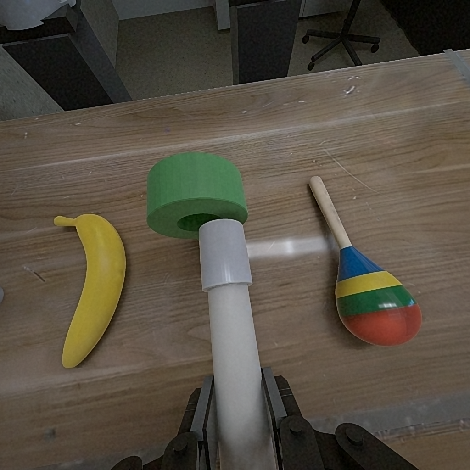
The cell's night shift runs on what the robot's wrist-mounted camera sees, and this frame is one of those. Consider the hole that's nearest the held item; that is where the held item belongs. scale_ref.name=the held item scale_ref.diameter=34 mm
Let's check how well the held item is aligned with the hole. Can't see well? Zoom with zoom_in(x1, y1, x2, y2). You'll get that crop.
zoom_in(70, 180, 310, 420)
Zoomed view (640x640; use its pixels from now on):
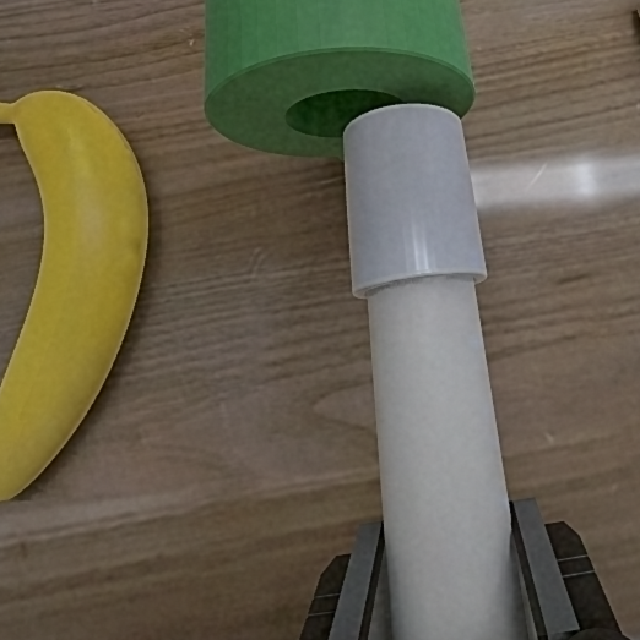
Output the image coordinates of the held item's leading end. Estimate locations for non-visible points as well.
(403, 131)
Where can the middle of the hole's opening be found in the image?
(347, 116)
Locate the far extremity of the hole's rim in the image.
(352, 136)
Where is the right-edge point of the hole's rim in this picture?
(407, 110)
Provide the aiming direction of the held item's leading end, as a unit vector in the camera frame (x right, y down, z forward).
[-0.13, -0.91, 0.40]
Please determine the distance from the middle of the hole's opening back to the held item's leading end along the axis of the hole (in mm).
7
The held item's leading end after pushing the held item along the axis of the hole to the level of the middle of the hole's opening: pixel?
(400, 110)
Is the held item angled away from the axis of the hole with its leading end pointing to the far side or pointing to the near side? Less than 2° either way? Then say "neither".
far side
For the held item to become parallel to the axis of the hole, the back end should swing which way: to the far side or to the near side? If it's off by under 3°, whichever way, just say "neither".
far side
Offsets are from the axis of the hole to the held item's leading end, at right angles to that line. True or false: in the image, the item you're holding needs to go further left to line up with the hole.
True
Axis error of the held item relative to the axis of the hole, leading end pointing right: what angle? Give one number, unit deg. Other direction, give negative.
1
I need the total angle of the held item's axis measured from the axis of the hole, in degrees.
5
